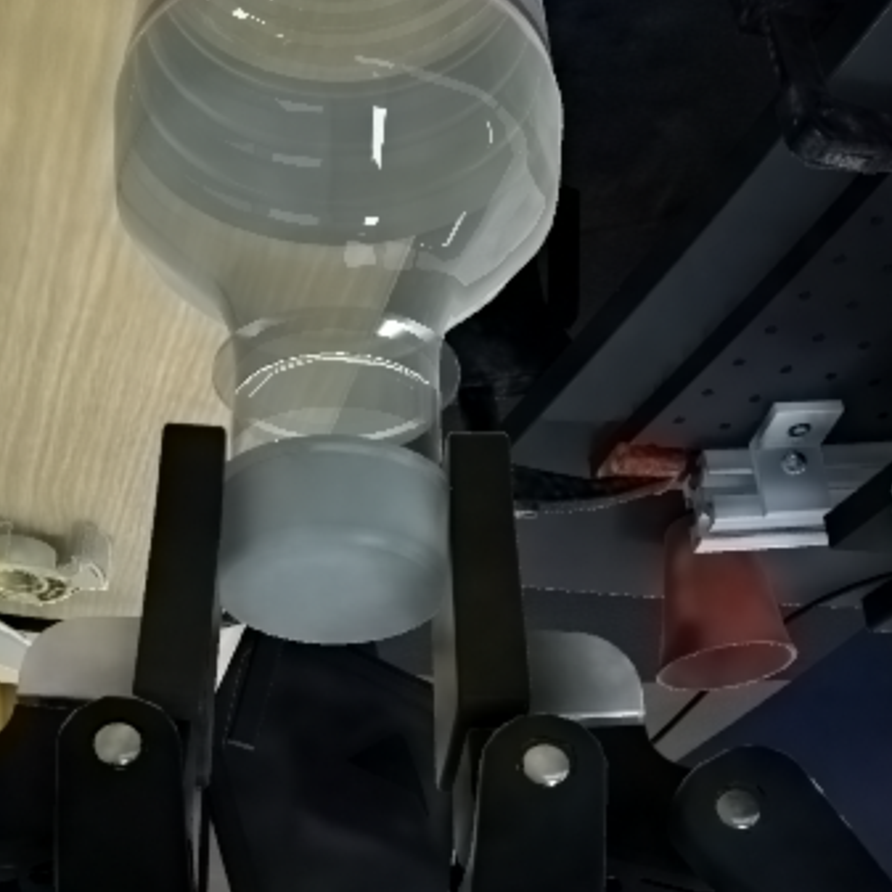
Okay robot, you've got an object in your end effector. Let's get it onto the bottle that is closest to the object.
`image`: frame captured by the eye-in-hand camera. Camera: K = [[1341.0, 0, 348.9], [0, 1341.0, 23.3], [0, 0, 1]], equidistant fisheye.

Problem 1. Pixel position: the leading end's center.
(332, 504)
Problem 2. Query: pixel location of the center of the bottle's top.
(336, 408)
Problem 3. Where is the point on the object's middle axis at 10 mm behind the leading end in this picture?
(330, 578)
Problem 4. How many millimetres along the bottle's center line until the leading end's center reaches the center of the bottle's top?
13 mm
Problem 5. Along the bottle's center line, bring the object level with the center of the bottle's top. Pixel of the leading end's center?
(332, 406)
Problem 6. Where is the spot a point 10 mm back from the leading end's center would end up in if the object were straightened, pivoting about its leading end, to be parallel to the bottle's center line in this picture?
(331, 581)
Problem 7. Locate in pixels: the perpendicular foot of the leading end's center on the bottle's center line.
(335, 505)
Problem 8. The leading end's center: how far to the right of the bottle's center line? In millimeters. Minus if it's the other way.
0
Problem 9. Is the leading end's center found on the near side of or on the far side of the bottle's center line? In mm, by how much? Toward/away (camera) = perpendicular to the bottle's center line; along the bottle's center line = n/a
0 mm
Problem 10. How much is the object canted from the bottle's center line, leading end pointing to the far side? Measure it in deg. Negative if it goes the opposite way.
6
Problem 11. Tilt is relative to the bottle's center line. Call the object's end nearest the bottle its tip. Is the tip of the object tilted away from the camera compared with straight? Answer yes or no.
yes
